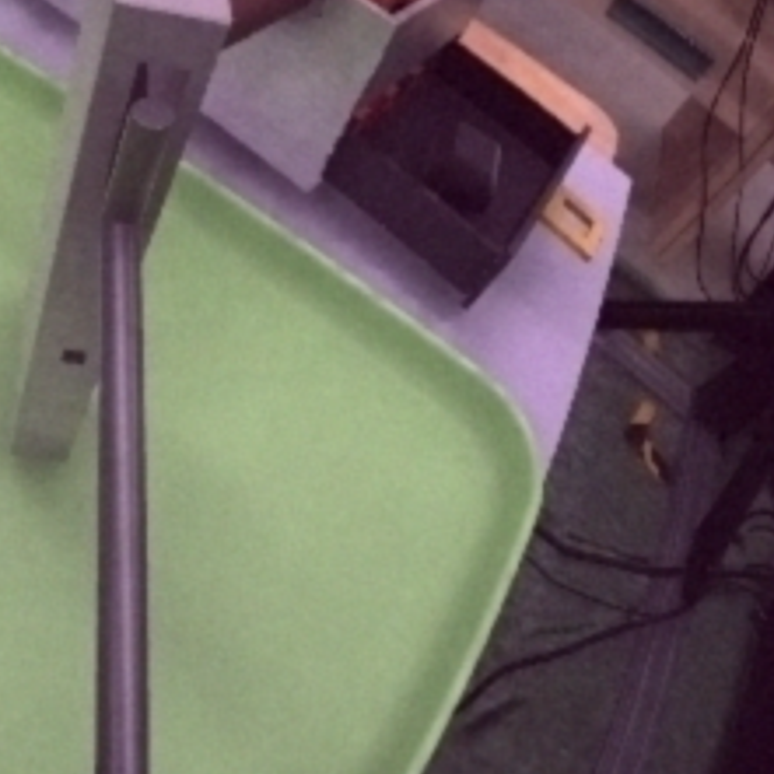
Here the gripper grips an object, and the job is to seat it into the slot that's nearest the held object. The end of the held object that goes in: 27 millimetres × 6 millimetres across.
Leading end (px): (132, 162)
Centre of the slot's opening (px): (143, 136)
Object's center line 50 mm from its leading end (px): (139, 480)
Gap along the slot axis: 6 mm
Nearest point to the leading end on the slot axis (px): (143, 162)
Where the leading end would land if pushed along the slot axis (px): (133, 136)

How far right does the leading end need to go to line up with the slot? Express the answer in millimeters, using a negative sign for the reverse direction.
2

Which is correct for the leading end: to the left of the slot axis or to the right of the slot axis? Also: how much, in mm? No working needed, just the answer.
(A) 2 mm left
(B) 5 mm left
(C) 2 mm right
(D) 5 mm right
A

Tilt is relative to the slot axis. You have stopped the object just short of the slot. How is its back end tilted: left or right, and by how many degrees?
Right, 1.6°

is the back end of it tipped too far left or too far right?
right

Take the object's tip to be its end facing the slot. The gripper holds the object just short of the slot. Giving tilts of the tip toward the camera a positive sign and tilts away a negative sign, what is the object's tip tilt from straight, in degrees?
+2.6°

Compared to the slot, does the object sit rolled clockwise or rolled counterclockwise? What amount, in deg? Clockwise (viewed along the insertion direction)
Counterclockwise, 1.0°

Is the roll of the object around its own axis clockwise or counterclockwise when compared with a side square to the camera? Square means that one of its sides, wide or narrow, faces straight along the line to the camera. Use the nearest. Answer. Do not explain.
Clockwise
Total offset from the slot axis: 2 mm
